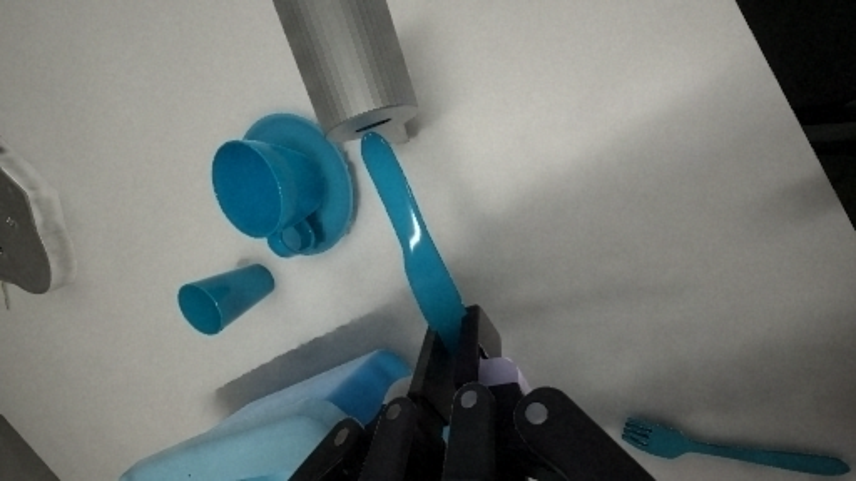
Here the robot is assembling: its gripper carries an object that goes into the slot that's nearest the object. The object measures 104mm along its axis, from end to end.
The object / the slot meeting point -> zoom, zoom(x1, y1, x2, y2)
zoom(320, 100, 490, 270)
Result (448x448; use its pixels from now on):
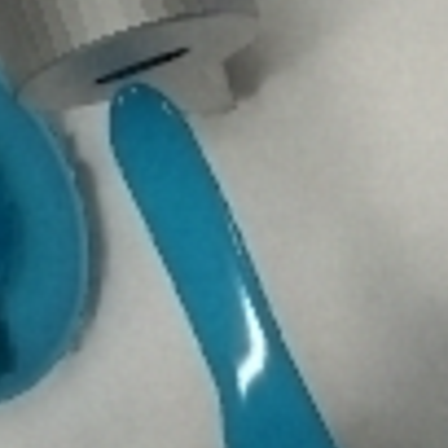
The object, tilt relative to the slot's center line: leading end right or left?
Left
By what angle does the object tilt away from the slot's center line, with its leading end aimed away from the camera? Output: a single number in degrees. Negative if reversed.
+6
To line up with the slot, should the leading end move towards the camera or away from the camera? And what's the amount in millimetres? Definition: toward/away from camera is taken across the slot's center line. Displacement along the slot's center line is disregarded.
Can't tell exactly from this view: somewhere between 6.0 mm towards and 6.0 mm away. A closer look or another angle would help.
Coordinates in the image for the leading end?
(127, 87)
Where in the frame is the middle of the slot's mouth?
(141, 66)
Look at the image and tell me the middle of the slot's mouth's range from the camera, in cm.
11.6 cm
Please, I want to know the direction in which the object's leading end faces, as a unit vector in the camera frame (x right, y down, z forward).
[-0.40, -0.91, -0.11]
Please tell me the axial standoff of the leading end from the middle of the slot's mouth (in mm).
2.0 mm
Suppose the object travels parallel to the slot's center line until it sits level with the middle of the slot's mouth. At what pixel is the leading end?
(122, 72)
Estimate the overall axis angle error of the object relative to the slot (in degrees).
8°
